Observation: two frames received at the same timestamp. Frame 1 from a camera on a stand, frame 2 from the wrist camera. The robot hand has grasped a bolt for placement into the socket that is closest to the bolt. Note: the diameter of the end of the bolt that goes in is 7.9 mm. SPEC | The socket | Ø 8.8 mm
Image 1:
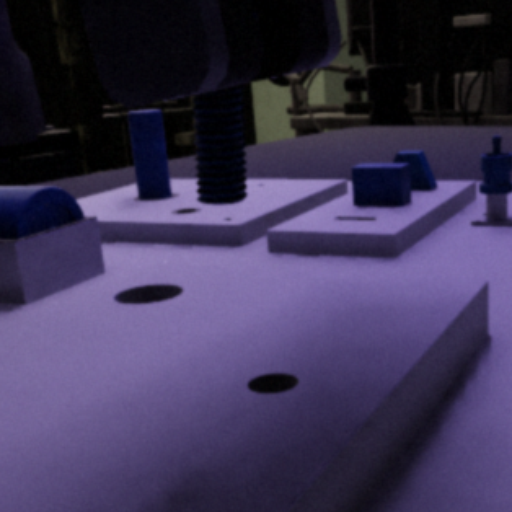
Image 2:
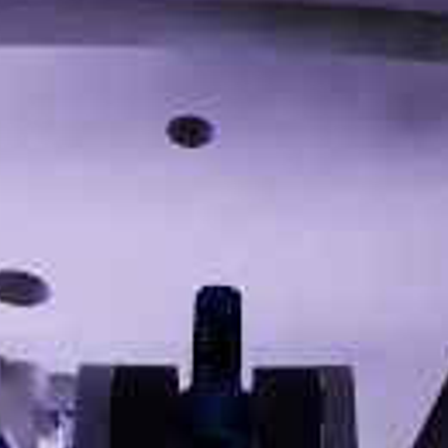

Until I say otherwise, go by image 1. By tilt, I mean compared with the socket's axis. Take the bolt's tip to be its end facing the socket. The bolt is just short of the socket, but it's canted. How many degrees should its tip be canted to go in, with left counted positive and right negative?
-4°
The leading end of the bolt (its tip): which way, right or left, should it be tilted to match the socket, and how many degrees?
Right, 4°
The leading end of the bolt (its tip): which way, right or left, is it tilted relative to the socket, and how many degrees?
Left, 4°
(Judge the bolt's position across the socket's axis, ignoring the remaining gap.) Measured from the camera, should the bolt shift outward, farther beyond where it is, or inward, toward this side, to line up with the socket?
Outward
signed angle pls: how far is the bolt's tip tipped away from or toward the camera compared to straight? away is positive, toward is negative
+4°
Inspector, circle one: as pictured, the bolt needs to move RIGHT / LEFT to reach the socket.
Right
